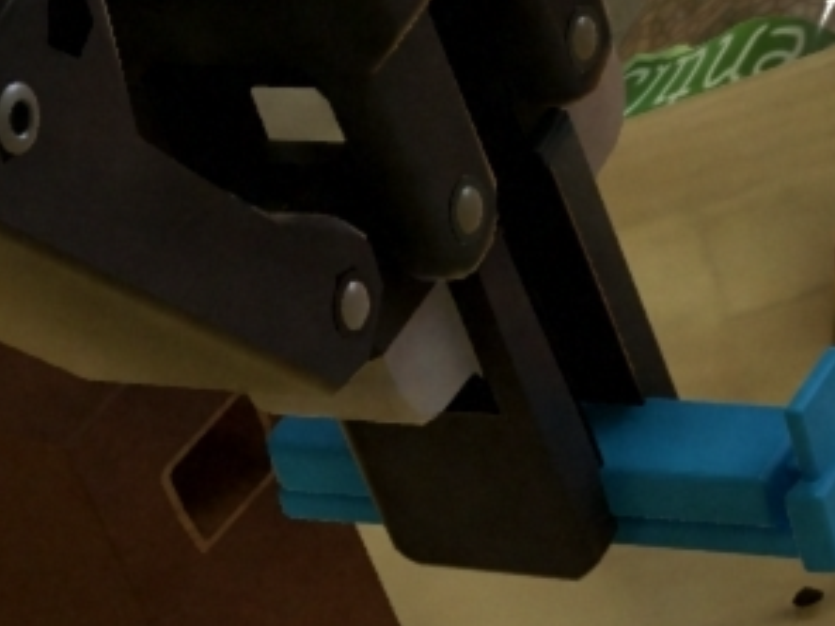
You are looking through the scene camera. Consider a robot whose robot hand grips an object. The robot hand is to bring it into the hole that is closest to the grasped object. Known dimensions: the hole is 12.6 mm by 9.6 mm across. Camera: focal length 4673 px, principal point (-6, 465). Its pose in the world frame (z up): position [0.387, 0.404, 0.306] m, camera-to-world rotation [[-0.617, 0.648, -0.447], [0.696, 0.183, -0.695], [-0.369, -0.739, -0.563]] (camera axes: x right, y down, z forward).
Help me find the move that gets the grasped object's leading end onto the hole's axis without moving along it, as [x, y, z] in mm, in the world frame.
[3.0, 0.0, -1.9]
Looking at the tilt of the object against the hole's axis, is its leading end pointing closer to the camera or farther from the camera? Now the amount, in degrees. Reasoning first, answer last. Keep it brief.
Leading end at (297, 447)
50 mm back along its center line: (772, 481)
If it were straight, that would be at (721, 550)
The difference has a component of 41.0 px farther from the camera
At about 6.61 px/mm, that's 41.0 / 6.61 = 6.2 mm
Its back end leans asin(6.2 / 50) = 7° that way, so its leading end points closer to the camera
Answer: closer, 7°
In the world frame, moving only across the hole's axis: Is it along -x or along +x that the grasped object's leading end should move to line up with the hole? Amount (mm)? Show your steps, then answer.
Move down in the image ≈ 3.5 mm, along [0.77, 0.00, -0.64]
Move farther from the camera ≈ -0.4 mm, along [-0.64, 0.00, -0.77]
x: 3.5 × 0.77 + -0.4 × -0.64 = 3.0 mm
Answer: +x, 3.0 mm
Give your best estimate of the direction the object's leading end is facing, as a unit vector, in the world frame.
[0.19, -0.98, 0.01]
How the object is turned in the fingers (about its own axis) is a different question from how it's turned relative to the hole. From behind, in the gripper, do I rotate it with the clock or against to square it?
against
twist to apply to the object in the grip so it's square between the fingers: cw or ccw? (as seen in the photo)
ccw
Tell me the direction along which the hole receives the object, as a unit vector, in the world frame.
[0.00, -1.00, 0.00]
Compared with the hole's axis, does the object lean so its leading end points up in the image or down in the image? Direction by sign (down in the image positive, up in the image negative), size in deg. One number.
8
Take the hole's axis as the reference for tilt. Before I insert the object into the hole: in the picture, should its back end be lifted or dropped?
Dropped
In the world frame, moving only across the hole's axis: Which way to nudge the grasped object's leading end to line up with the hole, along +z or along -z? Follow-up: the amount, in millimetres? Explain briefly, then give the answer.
Move down in the image ≈ 3.5 mm, along [0.77, 0.00, -0.64]
Move farther from the camera ≈ -0.4 mm, along [-0.64, 0.00, -0.77]
z: 3.5 × -0.64 + -0.4 × -0.77 = -1.9 mm
Answer: -z, 1.9 mm
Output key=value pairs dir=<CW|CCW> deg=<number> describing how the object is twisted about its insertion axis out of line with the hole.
dir=CW deg=6
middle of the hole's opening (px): (224, 467)
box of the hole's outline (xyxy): [171, 393, 271, 537]
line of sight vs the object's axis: 57°
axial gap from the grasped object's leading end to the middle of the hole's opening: 8.0 mm
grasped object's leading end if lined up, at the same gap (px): (285, 483)
